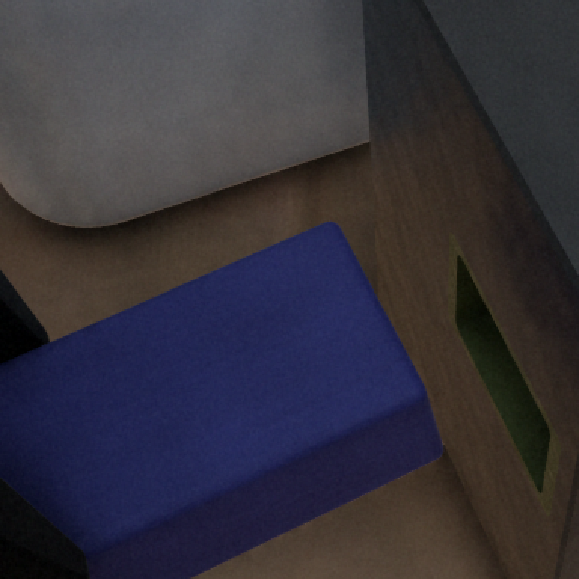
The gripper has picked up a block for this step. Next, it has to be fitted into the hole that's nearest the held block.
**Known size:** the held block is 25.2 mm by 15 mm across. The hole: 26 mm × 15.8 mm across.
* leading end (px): (391, 335)
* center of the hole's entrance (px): (499, 373)
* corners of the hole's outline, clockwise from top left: (457, 250), (551, 432), (541, 496), (455, 324)
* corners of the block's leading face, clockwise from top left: (334, 212), (428, 391), (449, 458), (360, 289)
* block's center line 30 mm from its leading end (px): (127, 457)
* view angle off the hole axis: 76.1°
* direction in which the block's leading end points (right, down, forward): [0.89, -0.42, 0.20]
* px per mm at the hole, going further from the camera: 2.1
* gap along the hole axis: 12.2 mm
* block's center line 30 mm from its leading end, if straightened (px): (113, 429)
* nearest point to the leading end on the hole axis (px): (402, 408)
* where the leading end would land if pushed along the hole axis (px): (494, 300)
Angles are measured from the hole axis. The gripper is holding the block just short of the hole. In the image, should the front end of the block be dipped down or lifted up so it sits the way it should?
down
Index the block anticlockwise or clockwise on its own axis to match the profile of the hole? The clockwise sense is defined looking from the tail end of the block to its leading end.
clockwise
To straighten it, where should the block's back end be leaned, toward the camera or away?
It should be leaned toward the camera.
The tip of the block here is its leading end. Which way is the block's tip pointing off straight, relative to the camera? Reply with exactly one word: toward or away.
toward
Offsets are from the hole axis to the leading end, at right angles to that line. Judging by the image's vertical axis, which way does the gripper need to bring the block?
Down
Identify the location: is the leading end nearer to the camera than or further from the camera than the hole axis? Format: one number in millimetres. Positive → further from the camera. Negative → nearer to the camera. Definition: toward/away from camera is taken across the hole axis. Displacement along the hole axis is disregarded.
-9.0
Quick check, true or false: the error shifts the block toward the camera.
True
